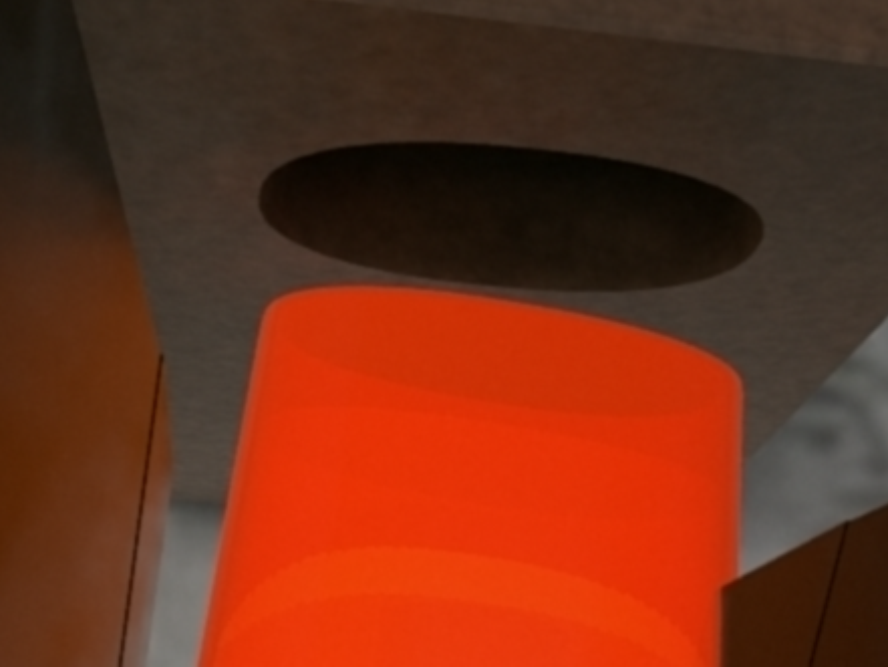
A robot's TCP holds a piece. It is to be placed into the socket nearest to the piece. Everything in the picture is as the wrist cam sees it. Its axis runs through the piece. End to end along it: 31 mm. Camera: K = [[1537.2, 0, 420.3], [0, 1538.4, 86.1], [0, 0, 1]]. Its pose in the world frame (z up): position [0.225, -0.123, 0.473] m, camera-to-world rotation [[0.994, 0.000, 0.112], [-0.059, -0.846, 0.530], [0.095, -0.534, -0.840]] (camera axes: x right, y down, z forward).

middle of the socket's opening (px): (511,222)
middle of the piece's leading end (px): (501,355)
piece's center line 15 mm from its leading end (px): (471,640)
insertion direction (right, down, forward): [0.05, -0.84, 0.54]
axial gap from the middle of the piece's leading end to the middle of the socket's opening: 7 mm
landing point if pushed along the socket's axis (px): (503,247)
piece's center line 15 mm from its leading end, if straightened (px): (496,642)

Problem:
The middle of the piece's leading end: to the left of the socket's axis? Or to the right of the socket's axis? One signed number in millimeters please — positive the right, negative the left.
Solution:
0

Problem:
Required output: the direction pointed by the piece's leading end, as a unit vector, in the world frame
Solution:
[0.18, 0.98, 0.01]

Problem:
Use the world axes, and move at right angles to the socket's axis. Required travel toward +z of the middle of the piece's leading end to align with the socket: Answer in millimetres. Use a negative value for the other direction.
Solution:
3

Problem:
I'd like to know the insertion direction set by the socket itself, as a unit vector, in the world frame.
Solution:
[0.11, 0.99, 0.00]

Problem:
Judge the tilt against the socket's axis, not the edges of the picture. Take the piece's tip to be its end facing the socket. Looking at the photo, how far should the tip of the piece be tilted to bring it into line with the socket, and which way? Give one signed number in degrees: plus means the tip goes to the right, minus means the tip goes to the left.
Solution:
-5°

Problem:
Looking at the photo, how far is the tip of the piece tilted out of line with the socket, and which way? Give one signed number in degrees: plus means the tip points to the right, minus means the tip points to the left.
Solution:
5°

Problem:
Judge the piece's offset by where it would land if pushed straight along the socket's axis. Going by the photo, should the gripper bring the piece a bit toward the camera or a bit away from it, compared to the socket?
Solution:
A bit toward the camera, 3 mm.

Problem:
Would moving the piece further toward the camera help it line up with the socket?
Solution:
Yes
